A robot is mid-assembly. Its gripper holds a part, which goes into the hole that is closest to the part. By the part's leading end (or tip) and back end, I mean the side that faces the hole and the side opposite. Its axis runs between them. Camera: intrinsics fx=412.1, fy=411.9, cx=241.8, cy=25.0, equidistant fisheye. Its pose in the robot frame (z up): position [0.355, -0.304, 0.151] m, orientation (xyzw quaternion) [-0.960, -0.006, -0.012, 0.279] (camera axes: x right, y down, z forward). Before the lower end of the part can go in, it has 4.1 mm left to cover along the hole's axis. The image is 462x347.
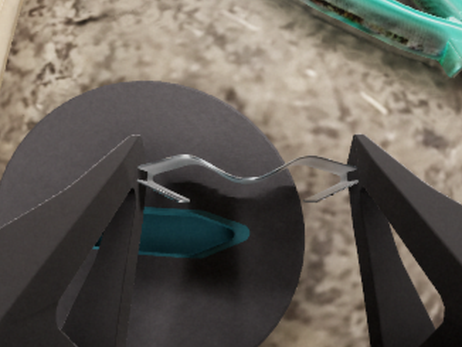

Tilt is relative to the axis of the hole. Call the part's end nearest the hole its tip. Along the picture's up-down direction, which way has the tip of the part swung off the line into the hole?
Upward

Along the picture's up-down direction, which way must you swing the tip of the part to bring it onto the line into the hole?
Downward

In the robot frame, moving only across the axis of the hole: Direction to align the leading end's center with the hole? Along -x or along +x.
-x

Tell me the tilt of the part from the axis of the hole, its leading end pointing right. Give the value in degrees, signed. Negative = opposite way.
2

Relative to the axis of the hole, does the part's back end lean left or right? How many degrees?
2 degrees left

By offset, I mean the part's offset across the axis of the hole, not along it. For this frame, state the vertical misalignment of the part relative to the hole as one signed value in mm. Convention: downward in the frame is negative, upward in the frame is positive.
+16.1 mm

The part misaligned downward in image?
No

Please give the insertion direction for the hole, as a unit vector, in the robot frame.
[0.00, 0.00, -1.00]

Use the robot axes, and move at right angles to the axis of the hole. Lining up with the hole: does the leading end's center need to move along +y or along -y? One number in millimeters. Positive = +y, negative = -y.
-16.3

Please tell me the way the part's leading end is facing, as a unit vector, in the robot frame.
[0.03, 0.15, -0.99]
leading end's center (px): (246, 183)
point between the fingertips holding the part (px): (247, 153)
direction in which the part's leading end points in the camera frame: [0.00, 0.41, 0.91]
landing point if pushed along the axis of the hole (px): (246, 185)
